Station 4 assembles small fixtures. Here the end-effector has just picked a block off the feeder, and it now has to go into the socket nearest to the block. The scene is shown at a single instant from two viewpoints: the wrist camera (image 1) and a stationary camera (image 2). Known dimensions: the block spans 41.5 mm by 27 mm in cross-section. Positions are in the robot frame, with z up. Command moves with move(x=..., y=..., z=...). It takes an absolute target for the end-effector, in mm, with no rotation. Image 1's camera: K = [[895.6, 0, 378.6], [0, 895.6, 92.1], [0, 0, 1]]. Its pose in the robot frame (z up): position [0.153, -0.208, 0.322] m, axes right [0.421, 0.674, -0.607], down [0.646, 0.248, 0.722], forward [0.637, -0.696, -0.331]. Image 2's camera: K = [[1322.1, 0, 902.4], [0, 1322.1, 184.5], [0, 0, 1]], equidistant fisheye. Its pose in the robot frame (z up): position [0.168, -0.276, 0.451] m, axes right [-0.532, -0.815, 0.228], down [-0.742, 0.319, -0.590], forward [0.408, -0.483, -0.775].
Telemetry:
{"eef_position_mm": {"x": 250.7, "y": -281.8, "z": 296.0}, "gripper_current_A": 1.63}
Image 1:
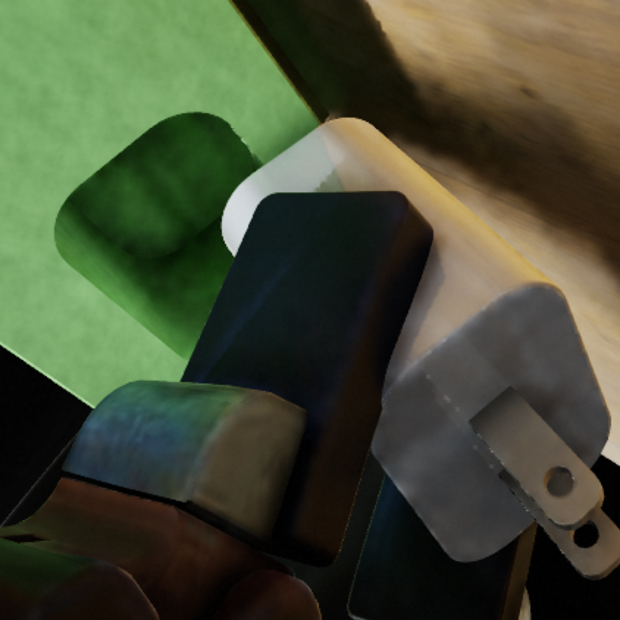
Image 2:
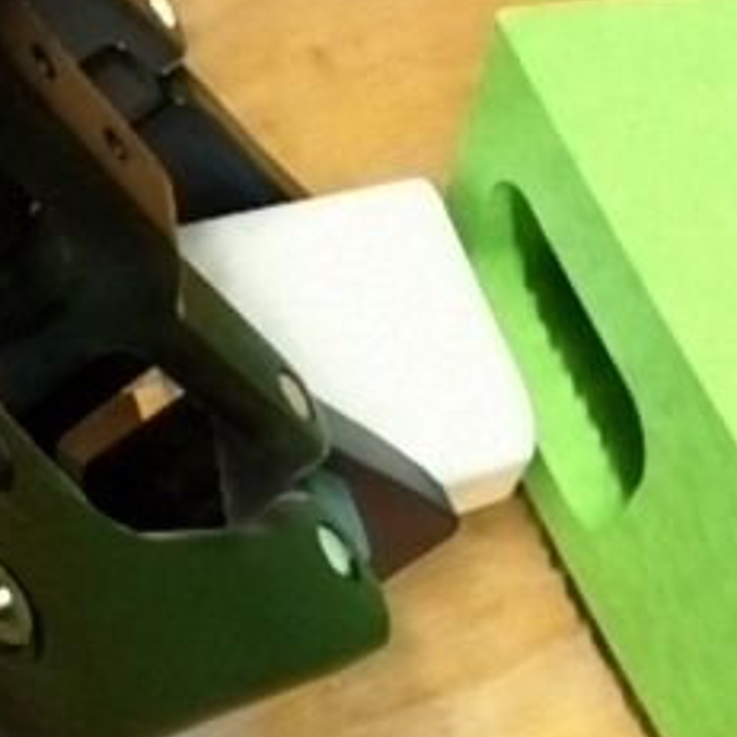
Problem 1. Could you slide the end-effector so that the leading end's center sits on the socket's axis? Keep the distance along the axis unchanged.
move(x=236.6, y=-285.4, z=310.3)
